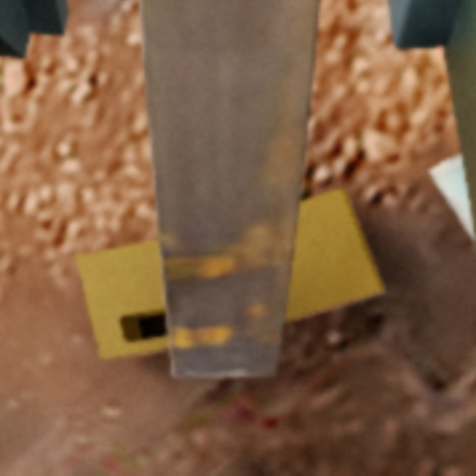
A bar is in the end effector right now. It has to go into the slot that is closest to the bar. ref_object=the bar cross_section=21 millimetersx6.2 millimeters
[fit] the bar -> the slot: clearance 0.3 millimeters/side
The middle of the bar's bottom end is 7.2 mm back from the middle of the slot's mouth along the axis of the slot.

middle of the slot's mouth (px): [169, 321]
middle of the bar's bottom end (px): [224, 365]
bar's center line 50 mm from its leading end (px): [226, 267]
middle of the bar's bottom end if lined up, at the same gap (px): [162, 320]
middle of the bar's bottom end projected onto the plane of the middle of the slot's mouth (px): [230, 364]
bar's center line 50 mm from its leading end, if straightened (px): [171, 377]
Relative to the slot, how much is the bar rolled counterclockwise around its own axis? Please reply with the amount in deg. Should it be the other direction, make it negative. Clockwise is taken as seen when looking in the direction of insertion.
-12
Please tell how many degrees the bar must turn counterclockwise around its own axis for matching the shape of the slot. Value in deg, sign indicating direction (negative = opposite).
12
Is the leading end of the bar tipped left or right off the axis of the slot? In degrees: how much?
left, 9°
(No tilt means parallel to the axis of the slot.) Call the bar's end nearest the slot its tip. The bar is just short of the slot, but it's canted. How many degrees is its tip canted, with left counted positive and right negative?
+9°
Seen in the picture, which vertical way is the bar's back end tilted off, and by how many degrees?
Up, 24°
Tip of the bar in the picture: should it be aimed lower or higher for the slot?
higher
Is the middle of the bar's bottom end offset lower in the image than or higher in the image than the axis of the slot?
lower
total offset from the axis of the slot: 1.69 cm
